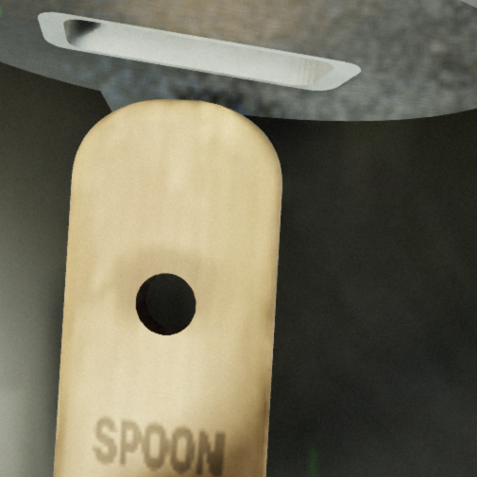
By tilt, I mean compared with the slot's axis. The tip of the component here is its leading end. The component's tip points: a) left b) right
a
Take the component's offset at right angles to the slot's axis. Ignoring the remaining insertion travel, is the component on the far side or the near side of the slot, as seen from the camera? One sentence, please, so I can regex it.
It is on the far side.
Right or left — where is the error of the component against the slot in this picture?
Left
